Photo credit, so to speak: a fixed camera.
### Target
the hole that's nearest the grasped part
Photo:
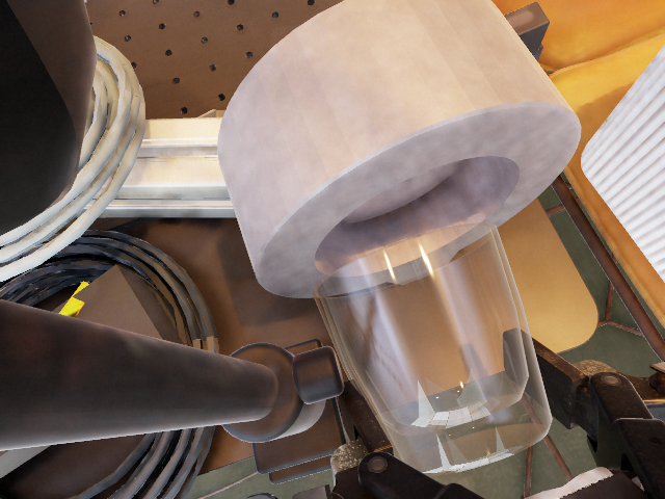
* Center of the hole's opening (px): [416, 226]
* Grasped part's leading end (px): [403, 265]
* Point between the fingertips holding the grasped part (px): [424, 367]
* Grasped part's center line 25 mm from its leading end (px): [425, 324]
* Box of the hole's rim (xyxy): [314, 156, 519, 277]
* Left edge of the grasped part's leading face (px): [316, 297]
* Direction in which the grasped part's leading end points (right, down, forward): [-0.30, -0.91, 0.28]
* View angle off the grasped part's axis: 79°
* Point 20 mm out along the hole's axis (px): [440, 275]
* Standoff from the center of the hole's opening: 5.5 mm

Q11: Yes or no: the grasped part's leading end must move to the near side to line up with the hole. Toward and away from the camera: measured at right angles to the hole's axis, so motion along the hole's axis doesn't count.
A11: Yes

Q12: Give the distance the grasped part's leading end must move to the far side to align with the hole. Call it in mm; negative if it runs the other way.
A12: -20.5

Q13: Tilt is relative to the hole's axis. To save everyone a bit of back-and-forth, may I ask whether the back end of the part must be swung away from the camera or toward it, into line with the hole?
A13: Toward

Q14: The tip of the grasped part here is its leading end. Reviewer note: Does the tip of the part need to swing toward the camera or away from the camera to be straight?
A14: The tip needs to swing 4° away from the camera.

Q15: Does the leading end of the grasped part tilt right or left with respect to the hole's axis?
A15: Right

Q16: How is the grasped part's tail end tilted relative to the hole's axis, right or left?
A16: Left
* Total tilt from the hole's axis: 6°
